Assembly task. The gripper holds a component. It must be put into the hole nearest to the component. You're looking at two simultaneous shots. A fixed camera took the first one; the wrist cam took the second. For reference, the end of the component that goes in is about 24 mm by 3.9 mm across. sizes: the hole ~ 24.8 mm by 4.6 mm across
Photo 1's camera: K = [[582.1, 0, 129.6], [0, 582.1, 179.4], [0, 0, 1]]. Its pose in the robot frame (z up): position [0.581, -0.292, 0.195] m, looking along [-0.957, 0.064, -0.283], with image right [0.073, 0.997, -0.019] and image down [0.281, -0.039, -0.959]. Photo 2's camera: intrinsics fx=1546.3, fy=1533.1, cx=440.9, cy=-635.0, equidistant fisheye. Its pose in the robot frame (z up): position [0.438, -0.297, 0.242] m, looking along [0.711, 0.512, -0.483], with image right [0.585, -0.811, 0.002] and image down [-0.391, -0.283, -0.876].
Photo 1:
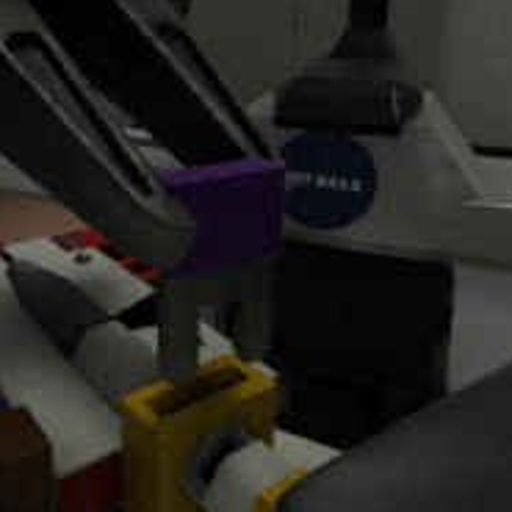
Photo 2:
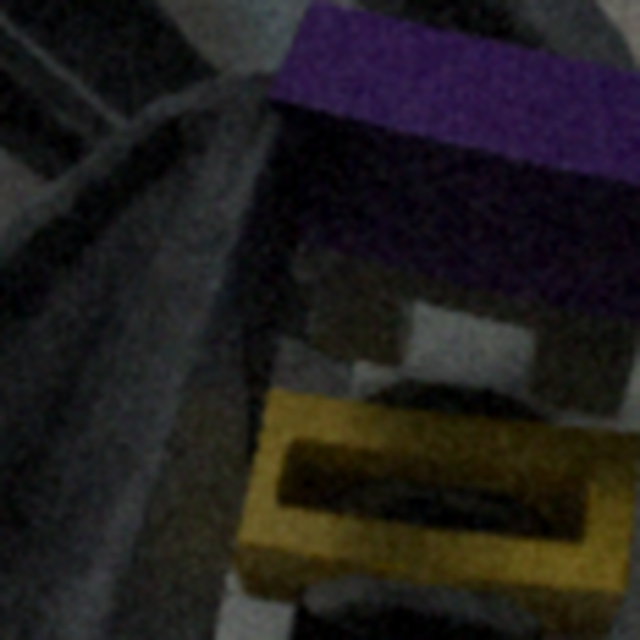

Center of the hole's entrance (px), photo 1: (198, 389)
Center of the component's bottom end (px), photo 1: (215, 370)
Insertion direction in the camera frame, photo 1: [0.02, 0.96, 0.28]
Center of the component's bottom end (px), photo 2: (468, 379)
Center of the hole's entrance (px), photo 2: (434, 494)
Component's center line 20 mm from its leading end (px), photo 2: (476, 268)
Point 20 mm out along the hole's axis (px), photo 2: (433, 407)
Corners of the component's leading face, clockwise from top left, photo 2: (335, 329), (614, 396), (606, 425), (324, 356)
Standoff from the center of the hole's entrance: 9.4 mm
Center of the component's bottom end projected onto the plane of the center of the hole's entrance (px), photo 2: (467, 421)
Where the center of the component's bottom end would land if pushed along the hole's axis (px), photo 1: (214, 410)

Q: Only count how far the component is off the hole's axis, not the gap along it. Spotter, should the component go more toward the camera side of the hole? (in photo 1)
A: No

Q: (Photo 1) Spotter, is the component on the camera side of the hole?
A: Yes

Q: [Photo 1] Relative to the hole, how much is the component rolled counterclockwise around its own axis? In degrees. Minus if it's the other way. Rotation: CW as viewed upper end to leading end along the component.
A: -8

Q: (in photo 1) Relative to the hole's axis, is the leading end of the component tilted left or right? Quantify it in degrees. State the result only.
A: 0°

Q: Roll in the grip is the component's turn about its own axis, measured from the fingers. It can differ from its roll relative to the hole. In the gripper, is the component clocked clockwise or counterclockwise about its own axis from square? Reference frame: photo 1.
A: Clockwise

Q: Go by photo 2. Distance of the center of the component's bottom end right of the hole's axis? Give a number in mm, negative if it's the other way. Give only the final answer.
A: 2.5

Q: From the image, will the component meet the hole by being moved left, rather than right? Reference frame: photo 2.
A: Yes

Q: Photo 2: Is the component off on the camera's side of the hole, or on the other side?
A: the other side

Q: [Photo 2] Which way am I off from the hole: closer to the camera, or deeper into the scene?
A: Deeper into the scene.
